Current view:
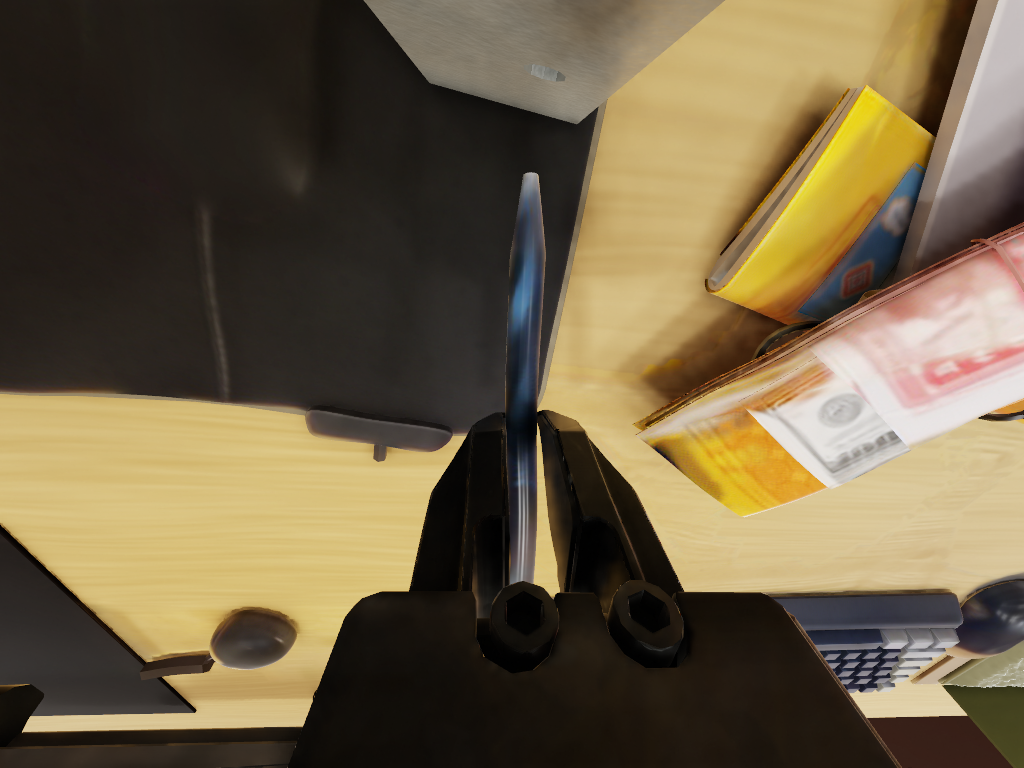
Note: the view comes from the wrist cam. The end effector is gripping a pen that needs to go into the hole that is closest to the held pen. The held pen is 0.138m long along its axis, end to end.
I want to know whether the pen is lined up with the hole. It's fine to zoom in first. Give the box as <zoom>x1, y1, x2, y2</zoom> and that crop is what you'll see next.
<zoom>330, 0, 730, 400</zoom>
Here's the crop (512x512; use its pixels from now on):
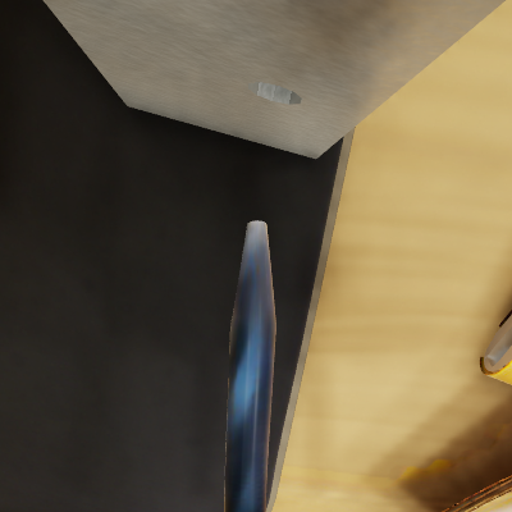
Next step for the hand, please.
Tilt the pen's tail end 11.7° left and 16.8° away from the camera, pivoting on its leading end. Shift the pen 1.7 mm left and 5.9 mm away from the camera. Then push it straight in.
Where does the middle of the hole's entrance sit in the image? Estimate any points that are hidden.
[275, 93]
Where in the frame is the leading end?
[256, 224]
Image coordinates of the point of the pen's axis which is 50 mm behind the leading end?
[251, 467]
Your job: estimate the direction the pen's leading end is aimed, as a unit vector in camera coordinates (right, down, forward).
[0.01, -0.97, -0.23]
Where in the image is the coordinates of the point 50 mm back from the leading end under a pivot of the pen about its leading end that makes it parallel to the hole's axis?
[210, 445]
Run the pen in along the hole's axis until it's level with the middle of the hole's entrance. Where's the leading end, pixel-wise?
[285, 87]
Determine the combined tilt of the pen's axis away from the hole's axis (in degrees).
20.4°
